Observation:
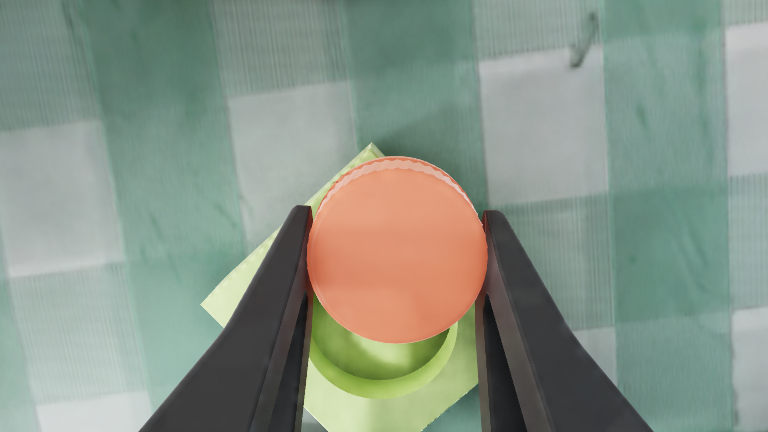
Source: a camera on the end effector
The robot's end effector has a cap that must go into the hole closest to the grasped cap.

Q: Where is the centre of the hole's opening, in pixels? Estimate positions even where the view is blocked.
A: [379, 326]
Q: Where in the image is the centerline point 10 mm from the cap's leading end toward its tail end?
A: [396, 250]
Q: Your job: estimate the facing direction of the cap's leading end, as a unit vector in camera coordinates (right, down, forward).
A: [0.00, -0.19, 0.98]
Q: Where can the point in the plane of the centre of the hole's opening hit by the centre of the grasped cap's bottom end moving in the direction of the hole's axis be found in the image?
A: [394, 228]
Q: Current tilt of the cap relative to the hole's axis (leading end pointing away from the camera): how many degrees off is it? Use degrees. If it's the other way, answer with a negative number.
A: -1
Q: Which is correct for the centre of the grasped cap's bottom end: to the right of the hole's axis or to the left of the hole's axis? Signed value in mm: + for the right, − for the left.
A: 4.1
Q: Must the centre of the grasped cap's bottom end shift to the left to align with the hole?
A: Yes
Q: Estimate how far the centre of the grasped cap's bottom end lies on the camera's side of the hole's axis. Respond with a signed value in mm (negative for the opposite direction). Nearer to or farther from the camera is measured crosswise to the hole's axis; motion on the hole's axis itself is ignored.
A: 21.9
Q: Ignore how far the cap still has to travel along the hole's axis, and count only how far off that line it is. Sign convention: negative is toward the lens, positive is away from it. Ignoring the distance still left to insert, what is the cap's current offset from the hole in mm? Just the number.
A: -21.9
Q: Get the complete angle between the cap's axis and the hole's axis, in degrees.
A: 1
